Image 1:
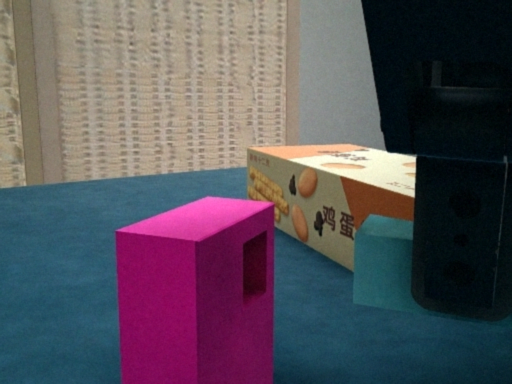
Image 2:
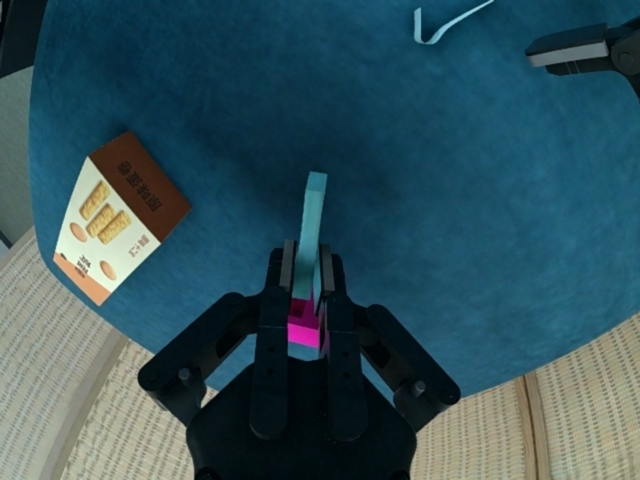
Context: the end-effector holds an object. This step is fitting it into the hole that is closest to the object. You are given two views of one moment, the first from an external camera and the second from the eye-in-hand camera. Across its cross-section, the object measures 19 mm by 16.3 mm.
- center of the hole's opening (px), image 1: x=255, y=269
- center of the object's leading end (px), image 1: x=361, y=257
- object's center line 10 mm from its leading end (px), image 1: x=400, y=262
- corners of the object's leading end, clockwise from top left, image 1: x=370, y=213, x=368, y=278, x=352, y=303, x=354, y=233
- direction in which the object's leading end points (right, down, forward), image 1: [-0.91, -0.09, 0.40]
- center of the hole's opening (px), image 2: x=293, y=305
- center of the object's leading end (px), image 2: x=298, y=286
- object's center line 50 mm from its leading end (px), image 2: x=307, y=224
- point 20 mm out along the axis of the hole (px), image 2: x=295, y=287
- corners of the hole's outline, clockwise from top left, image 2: x=285, y=292, x=307, y=297, x=301, y=318, x=278, y=312
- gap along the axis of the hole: 32.4 mm
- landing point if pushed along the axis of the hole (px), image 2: x=295, y=315
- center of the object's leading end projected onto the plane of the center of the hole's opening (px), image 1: x=249, y=243
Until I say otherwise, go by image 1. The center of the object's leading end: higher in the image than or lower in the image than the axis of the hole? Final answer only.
higher
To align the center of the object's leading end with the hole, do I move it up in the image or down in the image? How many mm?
down, 7.1 mm
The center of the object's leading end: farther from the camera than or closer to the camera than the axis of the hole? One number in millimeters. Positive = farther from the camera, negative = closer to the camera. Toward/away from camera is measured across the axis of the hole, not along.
-6.5
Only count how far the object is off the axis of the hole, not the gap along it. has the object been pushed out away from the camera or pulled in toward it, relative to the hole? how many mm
pulled in toward the camera, 6.5 mm
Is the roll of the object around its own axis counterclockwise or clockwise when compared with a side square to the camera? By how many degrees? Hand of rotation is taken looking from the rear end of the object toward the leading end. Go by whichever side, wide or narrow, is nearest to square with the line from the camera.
counterclockwise, 23°
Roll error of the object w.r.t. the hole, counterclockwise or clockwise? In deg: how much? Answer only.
counterclockwise, 5°
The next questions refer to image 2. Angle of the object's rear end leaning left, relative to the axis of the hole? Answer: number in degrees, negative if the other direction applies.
0
